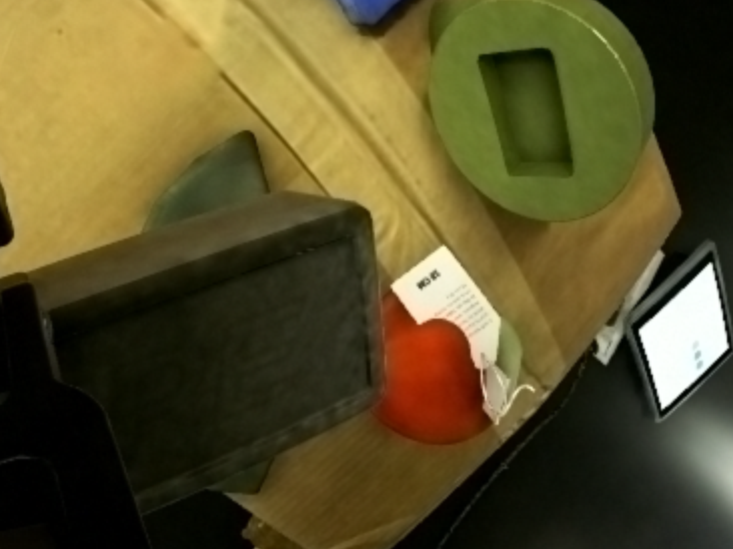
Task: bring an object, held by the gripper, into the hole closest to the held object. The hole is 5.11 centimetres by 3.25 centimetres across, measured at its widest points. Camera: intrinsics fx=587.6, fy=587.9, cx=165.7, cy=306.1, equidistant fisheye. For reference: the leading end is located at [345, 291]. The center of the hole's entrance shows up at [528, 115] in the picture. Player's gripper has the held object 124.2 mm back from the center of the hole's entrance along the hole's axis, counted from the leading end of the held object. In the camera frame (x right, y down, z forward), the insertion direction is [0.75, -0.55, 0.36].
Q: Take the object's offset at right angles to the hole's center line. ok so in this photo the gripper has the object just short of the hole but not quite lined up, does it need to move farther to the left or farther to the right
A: farther to the left

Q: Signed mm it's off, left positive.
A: -1.3 mm

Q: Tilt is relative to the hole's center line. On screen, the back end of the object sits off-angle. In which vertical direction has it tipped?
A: Up

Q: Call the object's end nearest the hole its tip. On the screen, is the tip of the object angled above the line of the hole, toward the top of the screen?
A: No

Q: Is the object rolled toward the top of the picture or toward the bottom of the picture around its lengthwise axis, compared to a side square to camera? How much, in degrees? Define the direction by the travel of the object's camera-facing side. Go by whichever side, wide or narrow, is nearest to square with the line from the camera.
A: 27 degrees down

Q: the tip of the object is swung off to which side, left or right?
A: right

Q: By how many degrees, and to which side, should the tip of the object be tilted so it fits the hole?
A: 16° to the left

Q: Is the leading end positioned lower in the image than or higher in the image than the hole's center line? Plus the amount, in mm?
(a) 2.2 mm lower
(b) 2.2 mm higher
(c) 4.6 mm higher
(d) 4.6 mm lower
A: b
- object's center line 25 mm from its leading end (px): [257, 328]
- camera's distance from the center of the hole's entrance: 23.9 cm
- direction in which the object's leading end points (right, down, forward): [0.91, -0.34, 0.26]
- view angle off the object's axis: 58 degrees
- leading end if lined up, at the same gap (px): [339, 293]
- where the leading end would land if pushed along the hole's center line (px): [533, 113]
